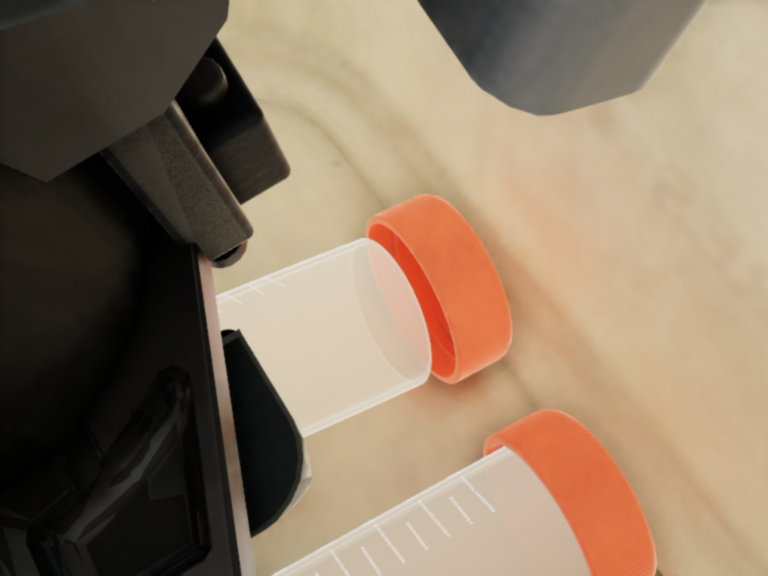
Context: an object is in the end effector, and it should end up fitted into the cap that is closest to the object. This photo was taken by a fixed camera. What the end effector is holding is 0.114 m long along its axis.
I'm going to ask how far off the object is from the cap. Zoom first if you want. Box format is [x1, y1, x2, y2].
[200, 150, 490, 440]
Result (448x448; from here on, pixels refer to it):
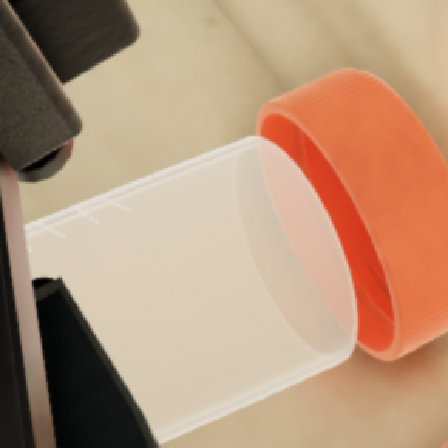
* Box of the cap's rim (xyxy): [259, 115, 395, 352]
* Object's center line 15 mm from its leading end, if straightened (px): [184, 304]

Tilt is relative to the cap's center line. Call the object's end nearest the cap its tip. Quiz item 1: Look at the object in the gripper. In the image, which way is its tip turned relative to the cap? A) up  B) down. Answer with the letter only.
B

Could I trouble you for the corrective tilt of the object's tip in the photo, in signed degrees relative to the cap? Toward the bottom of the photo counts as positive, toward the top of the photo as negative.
-3°
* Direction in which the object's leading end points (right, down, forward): [0.86, -0.35, 0.37]
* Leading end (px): [292, 250]
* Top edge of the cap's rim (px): [266, 115]
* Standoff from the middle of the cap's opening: 4 mm

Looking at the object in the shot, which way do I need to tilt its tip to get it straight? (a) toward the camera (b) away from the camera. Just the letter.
a
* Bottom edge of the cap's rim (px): [384, 352]
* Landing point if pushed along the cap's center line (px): [320, 236]
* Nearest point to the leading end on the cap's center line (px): [296, 247]
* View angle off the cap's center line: 74°
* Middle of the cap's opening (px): [325, 233]

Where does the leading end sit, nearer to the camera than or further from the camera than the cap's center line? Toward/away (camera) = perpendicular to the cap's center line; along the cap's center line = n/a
Further

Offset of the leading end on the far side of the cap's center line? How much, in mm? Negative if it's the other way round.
+2
